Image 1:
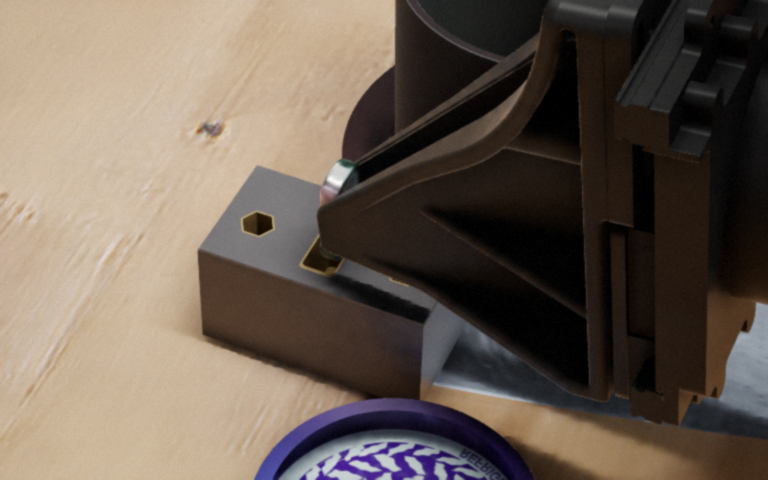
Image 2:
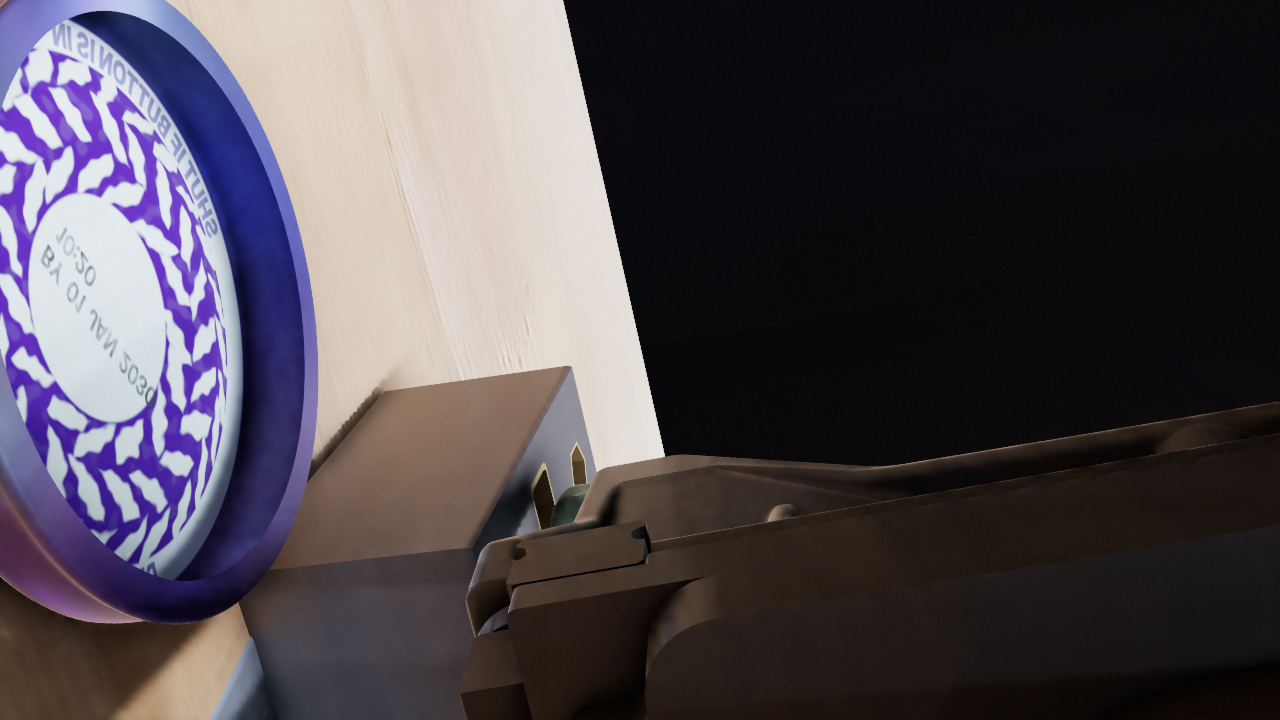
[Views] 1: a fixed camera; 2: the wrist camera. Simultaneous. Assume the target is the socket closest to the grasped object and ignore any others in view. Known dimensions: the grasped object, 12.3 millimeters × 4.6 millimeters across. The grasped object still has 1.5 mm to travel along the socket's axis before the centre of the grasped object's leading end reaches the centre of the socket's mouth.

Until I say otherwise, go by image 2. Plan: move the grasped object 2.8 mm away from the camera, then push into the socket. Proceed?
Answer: Not yet. Turn the grasped object 2° counterclockwise, as seen from its back end. Then make that move, and push it straight in.
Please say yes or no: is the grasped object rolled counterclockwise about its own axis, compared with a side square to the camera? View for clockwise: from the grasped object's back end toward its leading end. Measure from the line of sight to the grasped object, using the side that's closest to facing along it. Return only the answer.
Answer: Yes
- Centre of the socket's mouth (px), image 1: [330, 247]
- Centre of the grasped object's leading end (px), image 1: [340, 248]
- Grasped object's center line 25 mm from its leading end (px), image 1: [340, 172]
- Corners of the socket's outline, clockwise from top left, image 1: [329, 221], [359, 231], [332, 275], [301, 264]
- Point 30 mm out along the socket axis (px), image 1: [331, 155]
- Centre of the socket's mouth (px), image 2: [551, 531]
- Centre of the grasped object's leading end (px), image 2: [557, 535]
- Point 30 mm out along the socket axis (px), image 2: [770, 506]
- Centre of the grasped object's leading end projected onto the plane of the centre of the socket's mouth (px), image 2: [546, 536]
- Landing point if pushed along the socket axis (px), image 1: [340, 253]
